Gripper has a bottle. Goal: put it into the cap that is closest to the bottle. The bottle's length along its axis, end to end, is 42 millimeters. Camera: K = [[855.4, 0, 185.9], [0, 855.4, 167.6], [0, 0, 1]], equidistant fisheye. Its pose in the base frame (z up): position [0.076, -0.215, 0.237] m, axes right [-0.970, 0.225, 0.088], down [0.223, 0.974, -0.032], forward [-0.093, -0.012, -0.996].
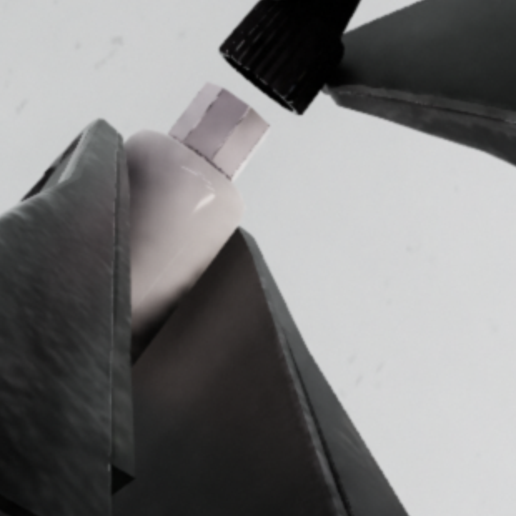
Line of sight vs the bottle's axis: 79°

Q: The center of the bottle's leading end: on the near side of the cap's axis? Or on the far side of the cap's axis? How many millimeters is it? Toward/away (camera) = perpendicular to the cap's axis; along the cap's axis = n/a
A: Can't tell exactly from this view: probably between 11.0 mm to the near side and 1.0 mm to the far side. I'd look again from closer, or from another side.

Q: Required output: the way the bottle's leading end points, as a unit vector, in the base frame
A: [-0.77, -0.64, -0.01]

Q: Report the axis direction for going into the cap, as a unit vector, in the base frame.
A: [-0.78, -0.62, 0.11]

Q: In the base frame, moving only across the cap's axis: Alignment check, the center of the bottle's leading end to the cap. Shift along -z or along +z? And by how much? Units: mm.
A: Hard to tell from this view: probably between 12.0 mm -z and 2.0 mm -z. A closer look or another angle would help.
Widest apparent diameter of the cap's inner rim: 89 px
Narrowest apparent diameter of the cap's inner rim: 9 px
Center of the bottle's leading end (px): [238, 107]
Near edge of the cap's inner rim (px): [261, 80]
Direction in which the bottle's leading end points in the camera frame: [0.60, -0.80, 0.09]
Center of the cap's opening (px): [258, 83]

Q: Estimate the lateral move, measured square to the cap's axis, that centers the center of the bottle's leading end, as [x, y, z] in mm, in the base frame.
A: [-0.5, 0.0, -3.6]
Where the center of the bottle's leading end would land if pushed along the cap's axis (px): [259, 81]

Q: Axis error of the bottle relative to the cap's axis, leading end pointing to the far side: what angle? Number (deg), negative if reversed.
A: 7
